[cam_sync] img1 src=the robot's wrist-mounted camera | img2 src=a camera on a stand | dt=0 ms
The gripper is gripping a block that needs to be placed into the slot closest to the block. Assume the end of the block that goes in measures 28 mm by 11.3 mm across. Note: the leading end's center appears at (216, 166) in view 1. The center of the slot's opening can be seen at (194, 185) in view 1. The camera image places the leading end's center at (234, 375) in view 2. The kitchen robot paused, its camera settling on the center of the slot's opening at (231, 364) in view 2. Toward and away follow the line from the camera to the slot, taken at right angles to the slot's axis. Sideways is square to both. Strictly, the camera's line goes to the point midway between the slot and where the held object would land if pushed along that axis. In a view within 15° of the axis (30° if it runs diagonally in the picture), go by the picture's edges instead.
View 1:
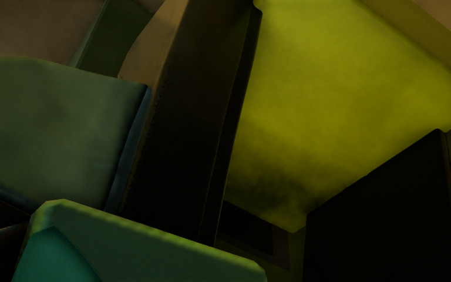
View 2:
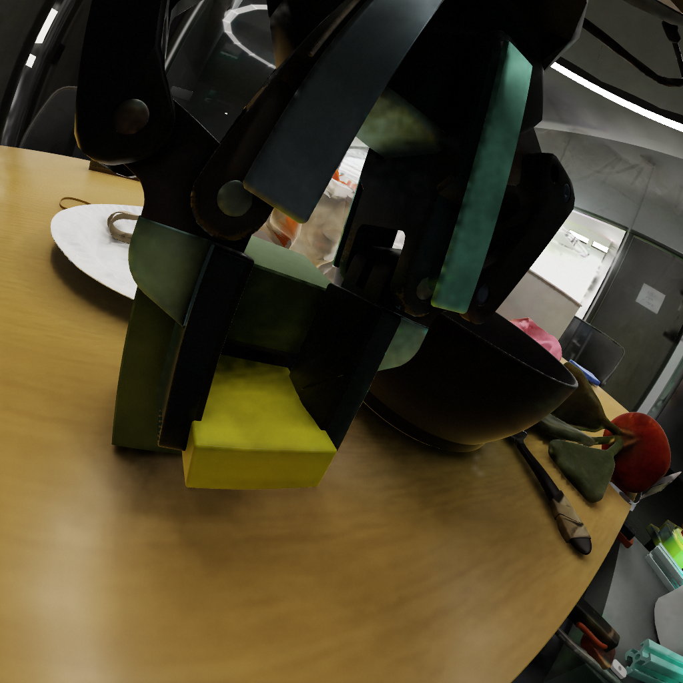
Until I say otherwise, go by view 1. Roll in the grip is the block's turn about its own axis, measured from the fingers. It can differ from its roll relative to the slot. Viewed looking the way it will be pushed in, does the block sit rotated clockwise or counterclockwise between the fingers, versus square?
counterclockwise
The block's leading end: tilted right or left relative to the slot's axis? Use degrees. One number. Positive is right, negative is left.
-3
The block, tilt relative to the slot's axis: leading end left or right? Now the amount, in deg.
3 deg left
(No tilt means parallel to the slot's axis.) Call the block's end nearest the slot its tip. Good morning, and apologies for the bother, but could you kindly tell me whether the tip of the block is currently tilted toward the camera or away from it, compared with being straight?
Away
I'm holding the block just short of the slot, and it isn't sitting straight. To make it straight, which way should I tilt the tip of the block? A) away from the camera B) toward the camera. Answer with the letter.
B
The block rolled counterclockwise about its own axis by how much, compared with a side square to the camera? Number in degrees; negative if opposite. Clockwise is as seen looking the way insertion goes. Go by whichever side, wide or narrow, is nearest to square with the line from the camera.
30
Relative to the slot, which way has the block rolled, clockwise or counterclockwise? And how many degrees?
1 deg counterclockwise
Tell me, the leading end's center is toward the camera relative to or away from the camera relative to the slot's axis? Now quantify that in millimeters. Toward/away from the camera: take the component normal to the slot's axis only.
0.2 mm toward
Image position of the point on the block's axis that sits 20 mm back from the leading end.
(313, 79)
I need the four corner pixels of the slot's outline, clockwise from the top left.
(115, 112), (271, 195), (273, 257), (96, 171)
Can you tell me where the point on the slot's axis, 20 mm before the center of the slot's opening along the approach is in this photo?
(280, 97)
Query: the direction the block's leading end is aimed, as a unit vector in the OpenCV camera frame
[-0.59, 0.55, 0.59]
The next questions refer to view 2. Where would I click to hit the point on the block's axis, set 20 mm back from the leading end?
(250, 427)
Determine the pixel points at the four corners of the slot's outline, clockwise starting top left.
(185, 333), (287, 356), (270, 390), (174, 373)
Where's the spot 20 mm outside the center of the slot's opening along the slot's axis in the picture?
(245, 415)
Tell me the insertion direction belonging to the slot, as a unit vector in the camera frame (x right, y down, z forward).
[-0.40, -0.52, 0.75]
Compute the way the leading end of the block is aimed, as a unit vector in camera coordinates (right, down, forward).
[-0.42, -0.46, 0.78]
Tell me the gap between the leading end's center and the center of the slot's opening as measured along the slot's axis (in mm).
5.4
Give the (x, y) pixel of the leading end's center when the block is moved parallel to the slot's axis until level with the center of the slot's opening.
(231, 363)
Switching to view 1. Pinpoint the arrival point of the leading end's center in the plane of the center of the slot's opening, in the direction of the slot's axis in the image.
(195, 187)
